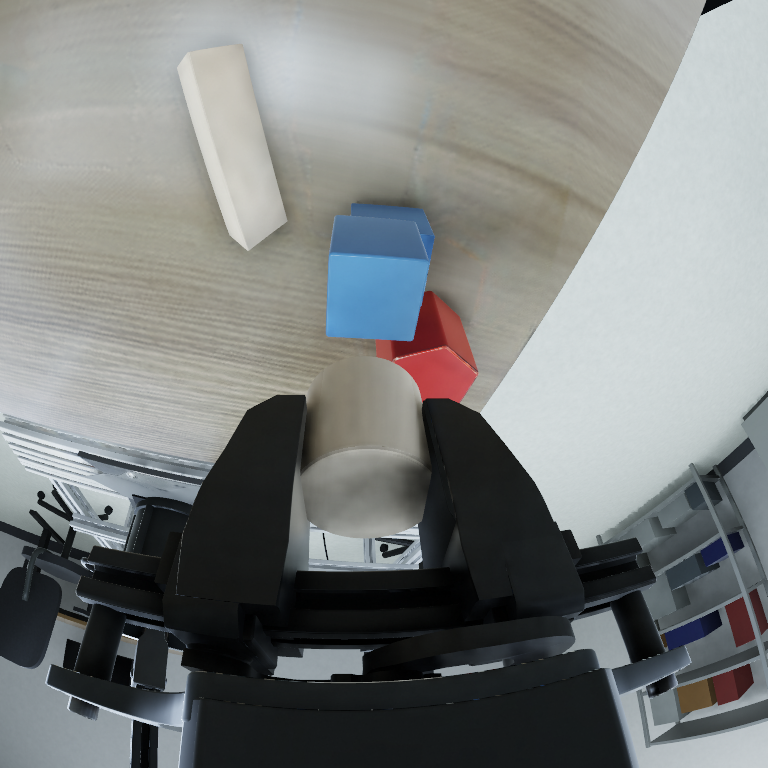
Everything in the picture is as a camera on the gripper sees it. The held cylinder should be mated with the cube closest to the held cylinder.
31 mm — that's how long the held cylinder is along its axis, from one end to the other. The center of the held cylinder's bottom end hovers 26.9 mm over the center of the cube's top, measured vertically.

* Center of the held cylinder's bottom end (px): (363, 404)
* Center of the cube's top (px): (374, 301)
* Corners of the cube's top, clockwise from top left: (328, 252), (431, 260), (413, 342), (324, 338)
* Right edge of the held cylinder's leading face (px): (420, 401)
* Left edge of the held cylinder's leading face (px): (306, 406)
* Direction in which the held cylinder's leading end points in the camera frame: [-0.06, -0.57, 0.82]
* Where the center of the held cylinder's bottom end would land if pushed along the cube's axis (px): (361, 337)
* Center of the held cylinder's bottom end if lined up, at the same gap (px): (379, 365)
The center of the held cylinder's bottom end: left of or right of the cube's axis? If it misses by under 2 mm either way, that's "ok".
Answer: Left
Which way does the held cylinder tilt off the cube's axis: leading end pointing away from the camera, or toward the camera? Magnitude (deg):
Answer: 11° away
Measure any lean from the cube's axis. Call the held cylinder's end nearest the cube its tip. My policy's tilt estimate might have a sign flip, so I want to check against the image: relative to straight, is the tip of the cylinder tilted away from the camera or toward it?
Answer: The tip is tilted away from the camera.
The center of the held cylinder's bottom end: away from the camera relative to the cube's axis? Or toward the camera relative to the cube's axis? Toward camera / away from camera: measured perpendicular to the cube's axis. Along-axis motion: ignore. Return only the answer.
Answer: Away
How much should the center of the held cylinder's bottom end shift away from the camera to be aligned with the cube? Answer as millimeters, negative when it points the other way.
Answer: -13.1
